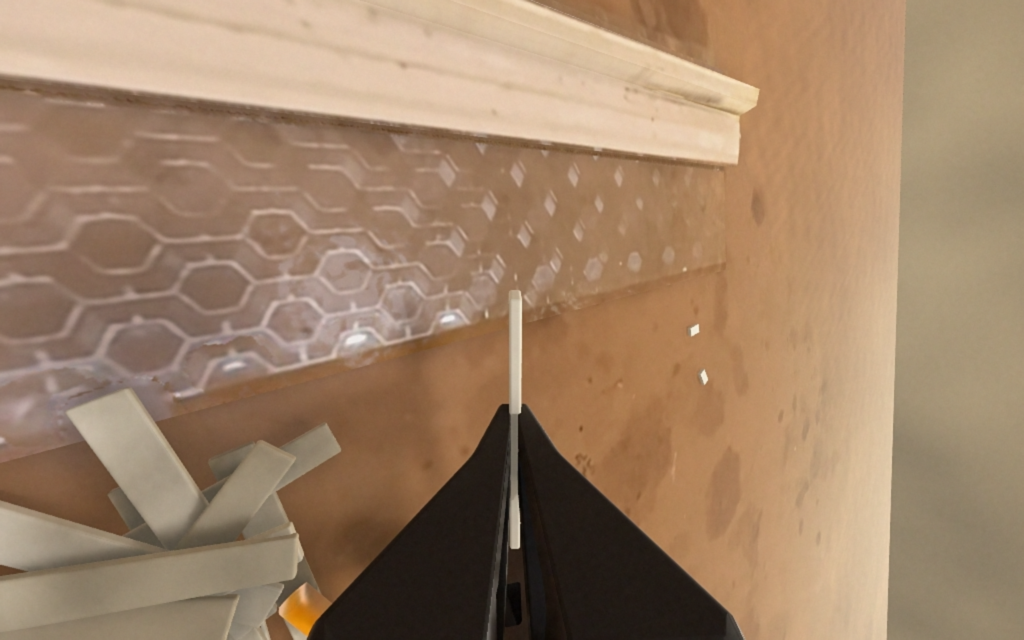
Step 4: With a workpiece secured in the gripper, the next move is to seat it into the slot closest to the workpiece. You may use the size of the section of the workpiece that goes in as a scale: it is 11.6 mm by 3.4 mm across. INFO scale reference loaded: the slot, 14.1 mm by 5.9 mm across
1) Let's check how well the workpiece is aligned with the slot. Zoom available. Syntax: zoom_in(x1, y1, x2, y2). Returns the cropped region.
zoom_in(360, 370, 630, 640)
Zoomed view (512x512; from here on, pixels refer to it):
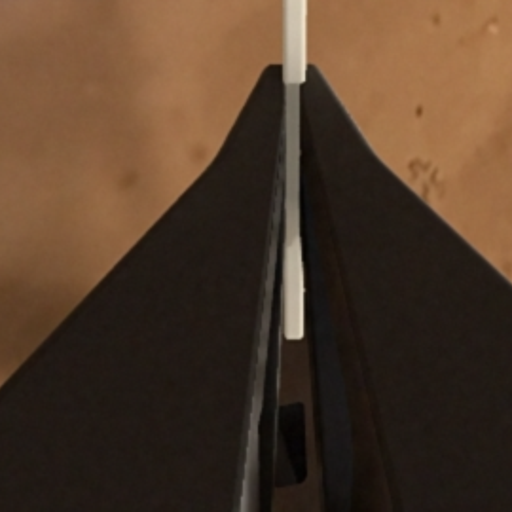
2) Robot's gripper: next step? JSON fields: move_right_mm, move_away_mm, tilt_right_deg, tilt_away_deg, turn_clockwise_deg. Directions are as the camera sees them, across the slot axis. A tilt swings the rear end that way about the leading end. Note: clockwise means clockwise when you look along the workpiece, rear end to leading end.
{"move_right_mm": -7.6, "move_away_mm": -7.2, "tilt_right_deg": -13, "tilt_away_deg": 9, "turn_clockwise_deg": -1}
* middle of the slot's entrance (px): (289, 442)
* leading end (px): (293, 311)
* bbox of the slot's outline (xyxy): [272, 400, 307, 489]
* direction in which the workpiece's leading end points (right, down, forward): [0.00, 0.95, 0.31]
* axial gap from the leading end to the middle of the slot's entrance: 18 mm
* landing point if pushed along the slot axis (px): (316, 388)
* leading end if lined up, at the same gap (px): (263, 362)
